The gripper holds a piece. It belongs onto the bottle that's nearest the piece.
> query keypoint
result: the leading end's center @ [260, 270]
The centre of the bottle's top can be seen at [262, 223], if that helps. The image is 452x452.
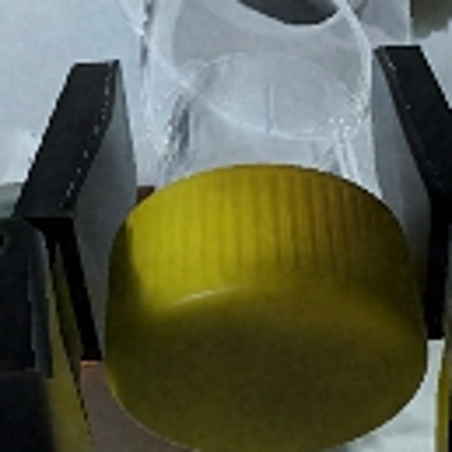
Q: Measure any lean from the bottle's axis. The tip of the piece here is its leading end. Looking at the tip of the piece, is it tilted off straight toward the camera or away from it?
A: Toward
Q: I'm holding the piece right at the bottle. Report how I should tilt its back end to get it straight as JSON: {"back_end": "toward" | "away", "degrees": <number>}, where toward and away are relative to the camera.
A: {"back_end": "toward", "degrees": 10}
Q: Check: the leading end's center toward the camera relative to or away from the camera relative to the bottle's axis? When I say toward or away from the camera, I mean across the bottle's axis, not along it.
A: toward
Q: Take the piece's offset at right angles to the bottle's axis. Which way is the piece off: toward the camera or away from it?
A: Toward the camera, 4 mm.
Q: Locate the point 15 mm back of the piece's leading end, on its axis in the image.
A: [268, 374]
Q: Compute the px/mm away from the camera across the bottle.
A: 6.1
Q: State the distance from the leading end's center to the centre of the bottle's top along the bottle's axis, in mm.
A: 15 mm
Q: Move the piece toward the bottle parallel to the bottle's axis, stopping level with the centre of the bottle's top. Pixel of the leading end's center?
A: [256, 201]
